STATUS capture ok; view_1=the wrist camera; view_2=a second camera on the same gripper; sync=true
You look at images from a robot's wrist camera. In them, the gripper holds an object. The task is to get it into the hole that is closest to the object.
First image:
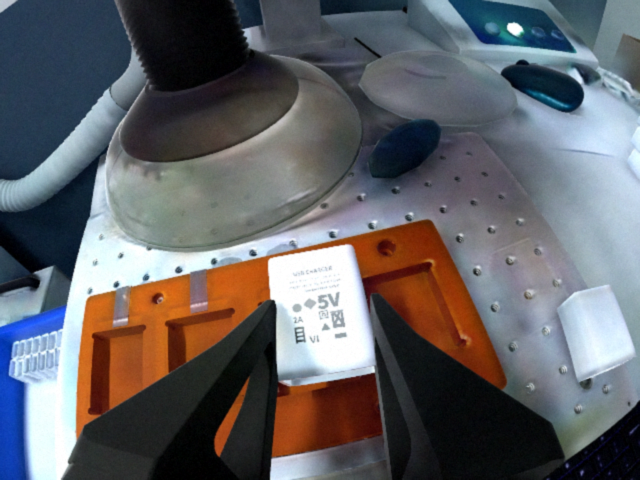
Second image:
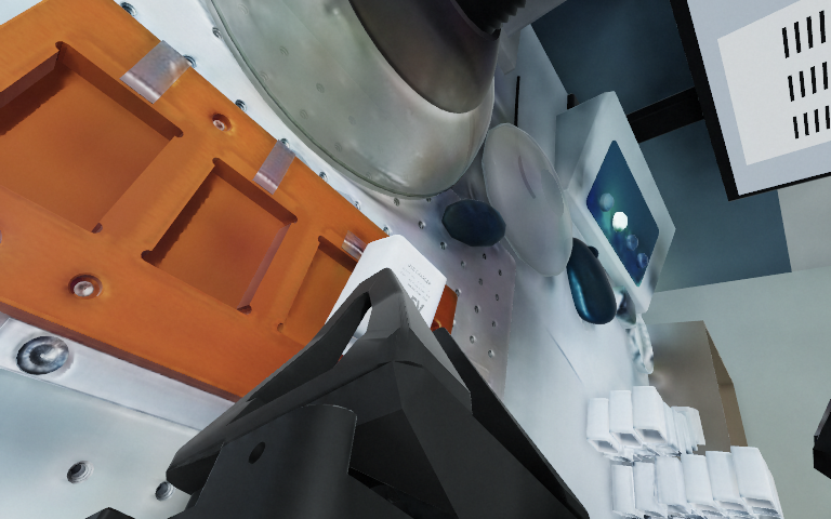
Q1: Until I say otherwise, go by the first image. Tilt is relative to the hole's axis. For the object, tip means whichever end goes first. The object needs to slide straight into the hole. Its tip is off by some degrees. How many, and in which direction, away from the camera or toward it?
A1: 6 degrees, away from the camera.

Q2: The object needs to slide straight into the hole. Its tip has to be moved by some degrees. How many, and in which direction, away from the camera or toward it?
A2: 6 degrees, toward the camera.
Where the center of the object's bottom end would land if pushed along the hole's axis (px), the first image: (326, 336)
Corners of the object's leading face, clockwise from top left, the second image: (366, 243), (414, 285), (376, 376), (316, 336)
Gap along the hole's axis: 15 mm
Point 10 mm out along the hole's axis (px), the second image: (349, 297)
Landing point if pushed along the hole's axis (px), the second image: (349, 312)

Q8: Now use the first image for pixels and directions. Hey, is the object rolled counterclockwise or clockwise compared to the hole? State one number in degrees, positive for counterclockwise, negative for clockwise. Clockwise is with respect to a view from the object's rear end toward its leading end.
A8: -4

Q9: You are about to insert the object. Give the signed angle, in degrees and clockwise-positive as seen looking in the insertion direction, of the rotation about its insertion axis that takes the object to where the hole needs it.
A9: -4°
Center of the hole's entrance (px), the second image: (334, 300)
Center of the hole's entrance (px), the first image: (305, 339)
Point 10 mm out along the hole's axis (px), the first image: (302, 331)

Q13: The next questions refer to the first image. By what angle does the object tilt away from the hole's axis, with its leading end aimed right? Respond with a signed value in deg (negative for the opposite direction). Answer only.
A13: 2

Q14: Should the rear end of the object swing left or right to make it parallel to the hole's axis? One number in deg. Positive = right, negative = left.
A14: 2
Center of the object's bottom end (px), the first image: (323, 324)
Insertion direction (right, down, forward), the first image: [0.08, 0.59, 0.80]
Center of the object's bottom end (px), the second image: (371, 308)
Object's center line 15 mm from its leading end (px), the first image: (320, 314)
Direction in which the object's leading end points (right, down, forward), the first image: [0.09, 0.49, 0.86]
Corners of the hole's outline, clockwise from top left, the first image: (257, 302), (335, 284), (361, 379), (272, 398)

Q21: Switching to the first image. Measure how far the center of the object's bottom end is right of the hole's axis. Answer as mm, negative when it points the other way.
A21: 9

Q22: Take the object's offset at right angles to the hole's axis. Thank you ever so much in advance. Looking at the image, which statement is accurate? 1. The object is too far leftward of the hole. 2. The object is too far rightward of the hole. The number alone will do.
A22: 2

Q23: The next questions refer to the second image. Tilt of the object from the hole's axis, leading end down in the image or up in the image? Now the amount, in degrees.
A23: 3° up

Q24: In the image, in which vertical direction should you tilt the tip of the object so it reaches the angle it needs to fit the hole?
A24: Down
